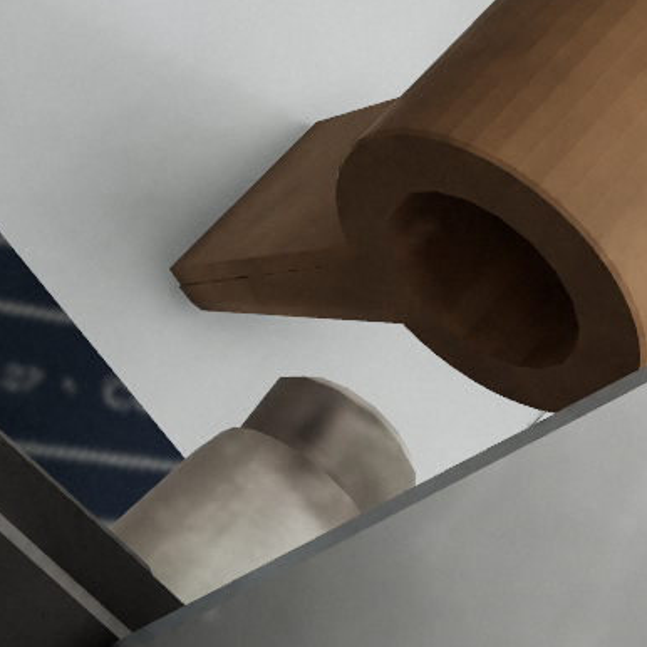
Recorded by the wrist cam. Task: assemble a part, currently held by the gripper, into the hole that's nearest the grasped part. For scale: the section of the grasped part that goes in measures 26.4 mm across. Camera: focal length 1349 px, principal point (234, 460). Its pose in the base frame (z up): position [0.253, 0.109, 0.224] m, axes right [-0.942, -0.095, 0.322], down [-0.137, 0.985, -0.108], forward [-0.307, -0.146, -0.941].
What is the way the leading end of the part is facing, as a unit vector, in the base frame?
[-0.59, -0.81, -0.06]
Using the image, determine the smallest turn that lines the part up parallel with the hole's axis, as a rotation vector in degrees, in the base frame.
[-3, 2, -1]
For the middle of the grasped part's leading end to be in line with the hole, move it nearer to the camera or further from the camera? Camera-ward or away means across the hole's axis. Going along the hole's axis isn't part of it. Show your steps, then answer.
Leading end at (351, 429), hole at (479, 283)
Gap along the axis ≈ 18.9 mm
Pushed straight in, it lands at (441, 329)
Its miss has a component of 59.3 px further from the camera
Scale that way ≈ 3.9 px/mm
Offset = 59.3 / 3.9 = 15.2 mm
So: Nearer
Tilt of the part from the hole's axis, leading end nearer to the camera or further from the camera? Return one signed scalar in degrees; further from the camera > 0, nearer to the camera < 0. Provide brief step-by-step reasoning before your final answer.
Leading end at (351, 429)
20 mm back along its center line: (255, 544)
If it were straight, that would be at (249, 543)
The difference has a component of 2.6 px nearer to the camera
At about 2.19 px/mm, that's 2.6 / 2.19 = 1.2 mm
Its back end leans asin(1.2 / 20) = 3° that way, so its leading end points further from the camera
So: 3
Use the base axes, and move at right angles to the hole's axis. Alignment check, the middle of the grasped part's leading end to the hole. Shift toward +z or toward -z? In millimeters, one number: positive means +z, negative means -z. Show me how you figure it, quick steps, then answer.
Move to the right ≈ -0.3 mm, along [-0.78, 0.59, 0.21]
Move further from the camera ≈ -15.2 mm, along [-0.17, 0.13, -0.98]
z: -0.3 × 0.21 + -15.2 × -0.98 = 14.8 mm
So: 14.8
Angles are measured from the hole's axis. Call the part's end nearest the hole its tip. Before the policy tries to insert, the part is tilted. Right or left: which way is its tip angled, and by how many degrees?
Left, 2 degrees
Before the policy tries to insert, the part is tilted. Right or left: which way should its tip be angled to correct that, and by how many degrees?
Right, 2 degrees
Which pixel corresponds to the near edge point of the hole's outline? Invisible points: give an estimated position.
(522, 234)
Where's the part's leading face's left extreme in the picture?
(286, 374)
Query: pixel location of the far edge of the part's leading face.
(328, 455)
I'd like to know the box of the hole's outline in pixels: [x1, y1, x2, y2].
[386, 191, 577, 369]
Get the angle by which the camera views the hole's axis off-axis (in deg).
60°
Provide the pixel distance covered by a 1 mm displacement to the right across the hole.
8.3
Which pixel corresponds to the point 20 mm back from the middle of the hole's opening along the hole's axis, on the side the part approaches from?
(376, 397)
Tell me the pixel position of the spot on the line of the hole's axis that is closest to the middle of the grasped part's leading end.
(382, 391)
